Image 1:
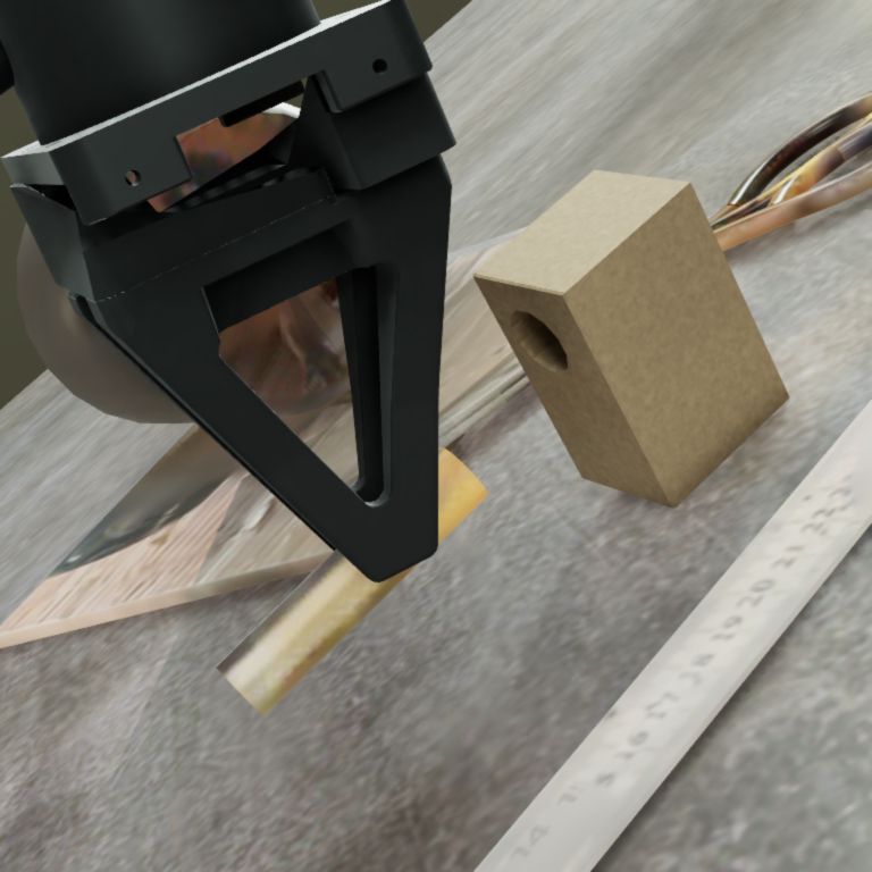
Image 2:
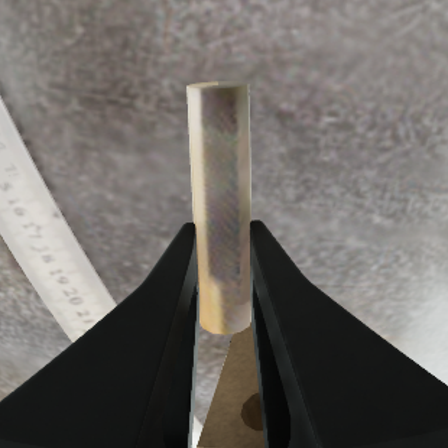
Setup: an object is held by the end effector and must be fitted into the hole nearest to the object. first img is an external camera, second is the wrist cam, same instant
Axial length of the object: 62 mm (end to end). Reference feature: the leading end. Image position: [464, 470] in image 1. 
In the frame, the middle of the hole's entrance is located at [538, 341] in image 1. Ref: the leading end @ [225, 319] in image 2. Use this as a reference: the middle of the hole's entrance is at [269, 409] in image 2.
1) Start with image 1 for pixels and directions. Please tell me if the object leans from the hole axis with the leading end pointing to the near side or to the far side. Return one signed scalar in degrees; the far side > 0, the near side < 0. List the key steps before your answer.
If it were straight, the object would be seen about 70° from end-on
It's seen about 82° from end-on
Its back end leans 82 - 70 = 12° to the far side, so its leading end points to the near side
Answer: -12
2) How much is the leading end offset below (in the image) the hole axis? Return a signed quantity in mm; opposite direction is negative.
9.4
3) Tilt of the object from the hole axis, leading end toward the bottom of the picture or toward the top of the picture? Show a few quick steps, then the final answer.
Leading end at [464, 470]
50 mm back along its center line: [284, 647]
If it were straight, that would be at [281, 636]
The difference has a component of 11.4 px toward the bottom of the picture
At about 5.16 px/mm, that's 11.4 / 5.16 = 2.2 mm
Its back end leans asin(2.2 / 50) = 3° that way, so its leading end points toward the top of the picture
Answer: up
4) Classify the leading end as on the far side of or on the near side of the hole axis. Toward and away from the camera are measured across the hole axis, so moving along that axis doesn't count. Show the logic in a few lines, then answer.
Image 1: leading end at [464, 470], hole at [538, 341]
Image 2: leading end at [225, 319], hole at [269, 409]
Let g be the gap along the axis, d the offset away from image 1's camera, and s the offset downward in image 1
s ≈ 9.4 mm
In image 1 it looks 28.2 mm out along the axis: 0.91 g + 0.41 d - 0.01 s = 28.2
In image 2 it looks -4.7 mm across the axis (right is positive): 0.98 d - 0.19 s = -4.7
Solving: g = 32.4 mm, d = -3.0 mm
Answer: near side
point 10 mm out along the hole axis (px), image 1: [505, 371]
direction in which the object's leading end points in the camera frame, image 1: [0.71, -0.69, 0.14]
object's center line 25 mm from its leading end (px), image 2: [222, 236]
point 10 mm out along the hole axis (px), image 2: [263, 389]
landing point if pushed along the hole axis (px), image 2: [248, 393]
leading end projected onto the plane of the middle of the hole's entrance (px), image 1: [573, 371]
